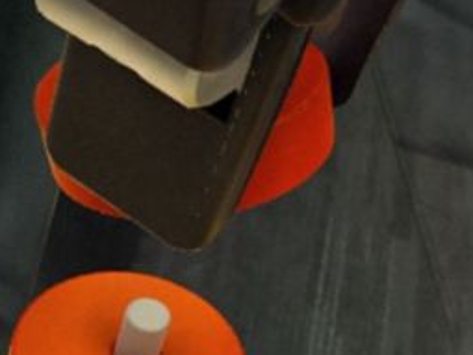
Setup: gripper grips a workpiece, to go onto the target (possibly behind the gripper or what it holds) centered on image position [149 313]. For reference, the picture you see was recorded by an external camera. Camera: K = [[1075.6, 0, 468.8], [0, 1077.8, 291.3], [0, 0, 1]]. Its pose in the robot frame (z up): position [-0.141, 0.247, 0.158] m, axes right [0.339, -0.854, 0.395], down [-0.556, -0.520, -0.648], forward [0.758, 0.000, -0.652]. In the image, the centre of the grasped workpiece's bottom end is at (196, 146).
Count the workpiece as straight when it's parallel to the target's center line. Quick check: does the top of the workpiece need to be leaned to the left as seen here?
No.
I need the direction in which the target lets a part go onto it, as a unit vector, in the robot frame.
[0.00, 0.00, -1.00]
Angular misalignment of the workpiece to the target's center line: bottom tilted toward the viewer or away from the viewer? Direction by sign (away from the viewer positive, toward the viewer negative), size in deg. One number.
-8
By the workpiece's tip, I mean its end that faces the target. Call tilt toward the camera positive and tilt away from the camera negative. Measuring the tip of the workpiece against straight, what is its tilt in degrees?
+8°
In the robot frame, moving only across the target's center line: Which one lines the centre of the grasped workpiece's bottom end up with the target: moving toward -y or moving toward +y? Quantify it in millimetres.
-y, 0.6 mm
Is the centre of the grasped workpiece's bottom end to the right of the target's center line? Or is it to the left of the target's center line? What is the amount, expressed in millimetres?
left, 0.6 mm
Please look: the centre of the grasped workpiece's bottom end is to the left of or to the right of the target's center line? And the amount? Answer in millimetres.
left, 0.6 mm
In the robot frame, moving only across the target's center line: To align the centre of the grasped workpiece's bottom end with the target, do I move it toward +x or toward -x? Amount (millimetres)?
+x, 0.3 mm
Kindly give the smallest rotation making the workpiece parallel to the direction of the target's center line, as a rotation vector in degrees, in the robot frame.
[25, 1, 0]
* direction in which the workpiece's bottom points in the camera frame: [0.01, 0.79, 0.61]
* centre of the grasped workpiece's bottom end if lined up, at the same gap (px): (201, 147)
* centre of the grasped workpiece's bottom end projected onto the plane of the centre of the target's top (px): (145, 312)
